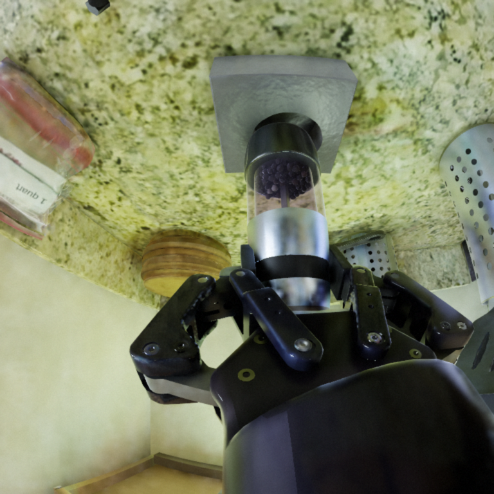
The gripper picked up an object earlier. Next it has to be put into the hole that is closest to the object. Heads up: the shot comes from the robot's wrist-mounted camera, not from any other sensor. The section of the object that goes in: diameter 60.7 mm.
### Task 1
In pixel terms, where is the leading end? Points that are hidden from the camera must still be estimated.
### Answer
(279, 145)
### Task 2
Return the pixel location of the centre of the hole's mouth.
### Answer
(287, 140)
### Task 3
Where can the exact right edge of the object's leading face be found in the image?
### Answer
(311, 142)
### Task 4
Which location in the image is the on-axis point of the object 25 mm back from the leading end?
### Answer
(282, 166)
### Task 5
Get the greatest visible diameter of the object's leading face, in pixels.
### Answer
63
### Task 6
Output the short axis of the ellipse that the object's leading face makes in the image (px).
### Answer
44
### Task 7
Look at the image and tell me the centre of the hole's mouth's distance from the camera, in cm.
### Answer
22.7 cm
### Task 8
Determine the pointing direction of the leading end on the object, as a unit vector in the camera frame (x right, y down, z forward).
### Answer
[0.00, -0.92, 0.39]
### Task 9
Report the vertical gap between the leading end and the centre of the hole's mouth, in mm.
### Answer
3.1
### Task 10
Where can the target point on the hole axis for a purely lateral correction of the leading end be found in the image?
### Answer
(287, 143)
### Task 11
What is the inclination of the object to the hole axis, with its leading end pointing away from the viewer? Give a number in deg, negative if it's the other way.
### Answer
-2
